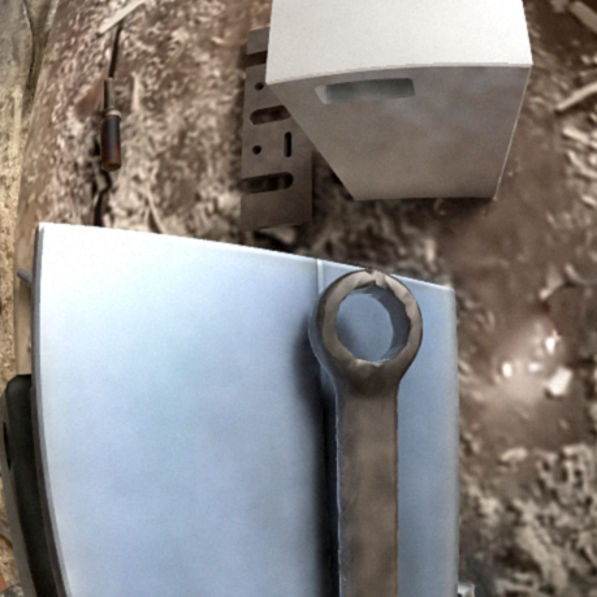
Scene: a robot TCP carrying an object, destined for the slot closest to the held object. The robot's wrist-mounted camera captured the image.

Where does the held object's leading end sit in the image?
x=366, y=272

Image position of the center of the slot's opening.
x=365, y=91

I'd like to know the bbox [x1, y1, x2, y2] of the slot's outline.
[312, 76, 415, 105]

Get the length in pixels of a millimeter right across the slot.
5.7

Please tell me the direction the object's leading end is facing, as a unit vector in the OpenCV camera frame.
[0.01, -1.00, -0.01]

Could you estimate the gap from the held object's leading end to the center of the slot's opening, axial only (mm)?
34.9 mm

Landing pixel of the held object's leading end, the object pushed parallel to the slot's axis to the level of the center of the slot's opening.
x=365, y=67

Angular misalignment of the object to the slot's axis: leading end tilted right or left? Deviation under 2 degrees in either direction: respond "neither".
neither

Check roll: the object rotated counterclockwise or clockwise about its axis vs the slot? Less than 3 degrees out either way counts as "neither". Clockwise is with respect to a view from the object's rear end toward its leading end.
clockwise

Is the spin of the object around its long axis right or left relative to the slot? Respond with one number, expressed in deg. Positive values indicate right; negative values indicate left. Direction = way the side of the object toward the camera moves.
32

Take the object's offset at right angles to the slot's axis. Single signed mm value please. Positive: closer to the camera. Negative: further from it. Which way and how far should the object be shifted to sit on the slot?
-8.2

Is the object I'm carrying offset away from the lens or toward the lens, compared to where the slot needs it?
It's offset toward the lens.

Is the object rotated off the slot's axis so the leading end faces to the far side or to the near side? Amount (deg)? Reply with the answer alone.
far side, 7 degrees
